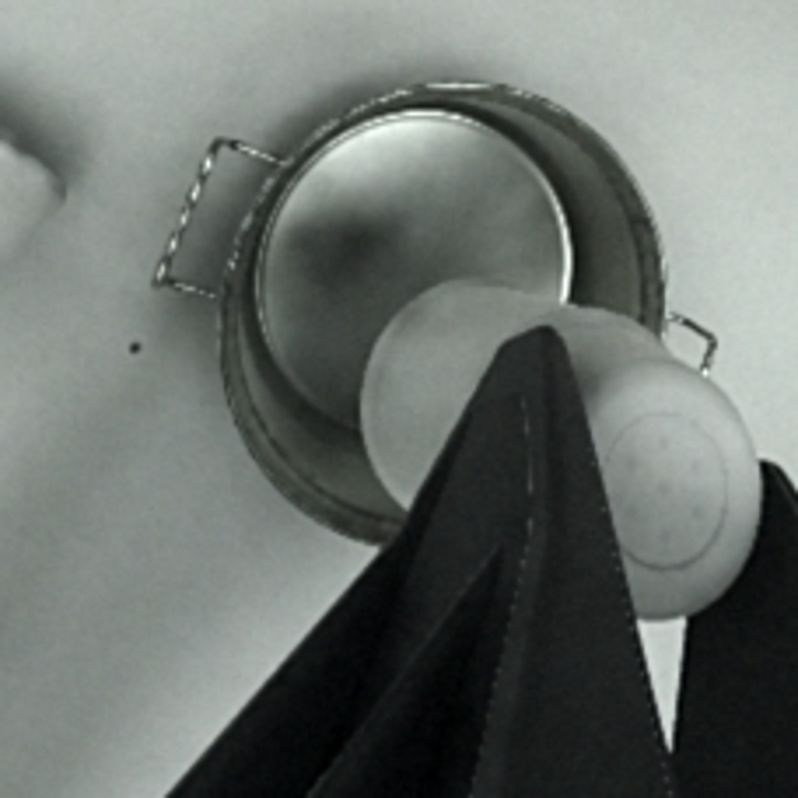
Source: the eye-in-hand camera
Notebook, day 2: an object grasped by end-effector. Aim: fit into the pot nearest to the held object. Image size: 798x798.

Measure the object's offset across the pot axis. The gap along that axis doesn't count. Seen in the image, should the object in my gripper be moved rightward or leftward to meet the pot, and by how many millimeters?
Rightward, 1 mm

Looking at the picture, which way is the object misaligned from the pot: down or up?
Down

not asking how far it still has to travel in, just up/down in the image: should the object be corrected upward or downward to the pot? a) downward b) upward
b

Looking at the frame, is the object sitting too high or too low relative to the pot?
Too low

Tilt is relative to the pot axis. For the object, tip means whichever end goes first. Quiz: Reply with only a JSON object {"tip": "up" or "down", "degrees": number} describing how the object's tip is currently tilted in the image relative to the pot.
{"tip": "down", "degrees": 12}

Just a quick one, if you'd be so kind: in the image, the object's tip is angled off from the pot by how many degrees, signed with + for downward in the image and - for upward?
+12°

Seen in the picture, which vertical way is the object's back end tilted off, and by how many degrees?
Up, 12°

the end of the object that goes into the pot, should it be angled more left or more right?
right
